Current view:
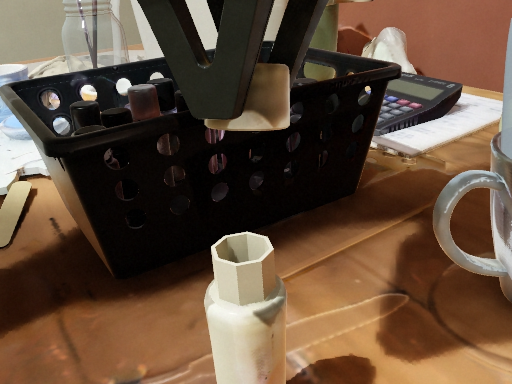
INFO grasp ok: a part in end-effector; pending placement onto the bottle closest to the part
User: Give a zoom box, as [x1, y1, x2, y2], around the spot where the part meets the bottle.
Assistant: [100, 50, 370, 320]
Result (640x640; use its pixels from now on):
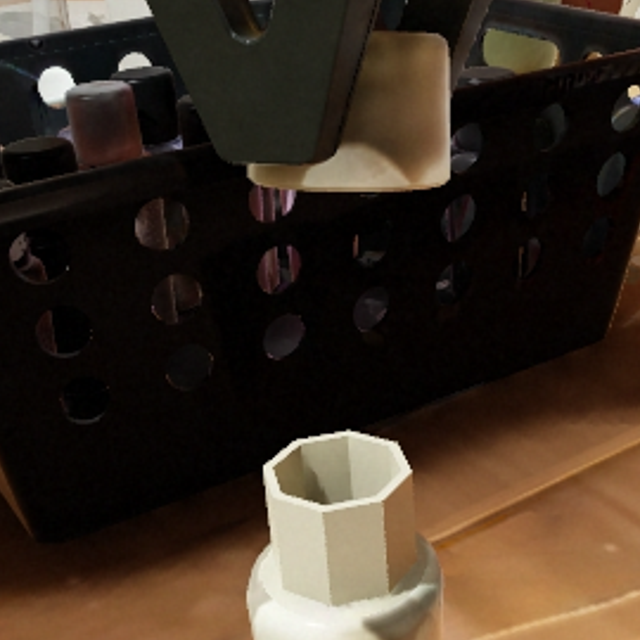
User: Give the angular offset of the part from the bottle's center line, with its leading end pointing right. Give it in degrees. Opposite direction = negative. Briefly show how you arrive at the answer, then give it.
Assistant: Leading end at (349, 184)
10 mm back along its center line: (349, 109)
If it were straight, that would be at (344, 111)
The difference has a component of 5.6 px right
At about 7.57 px/mm, that's 5.6 / 7.57 = 0.7 mm
Its top leans asin(0.7 / 10) = 4° that way, so its leading end points left
So: -4
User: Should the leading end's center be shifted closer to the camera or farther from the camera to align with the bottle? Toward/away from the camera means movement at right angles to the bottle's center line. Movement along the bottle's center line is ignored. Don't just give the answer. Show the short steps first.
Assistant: Leading end at (349, 184), bottle at (337, 468)
Gap along the axis ≈ 43.5 mm
Pushed straight on, it lands at (369, 461)
Its miss has a component of 5.2 px farther from the camera
Scale that way ≈ 3.51 px/mm
Offset = 5.2 / 3.51 = 1.5 mm
So: closer
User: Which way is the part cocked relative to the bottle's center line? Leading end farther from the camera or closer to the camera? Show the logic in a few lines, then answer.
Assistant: If it were straight, the part would be seen about 72° from end-on
It's seen about 86° from end-on
Its top leans 86 - 72 = 14° farther from the camera, so its leading end points closer to the camera
So: closer
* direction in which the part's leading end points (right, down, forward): [0.00, 0.98, 0.20]
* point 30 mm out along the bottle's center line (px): (321, 284)
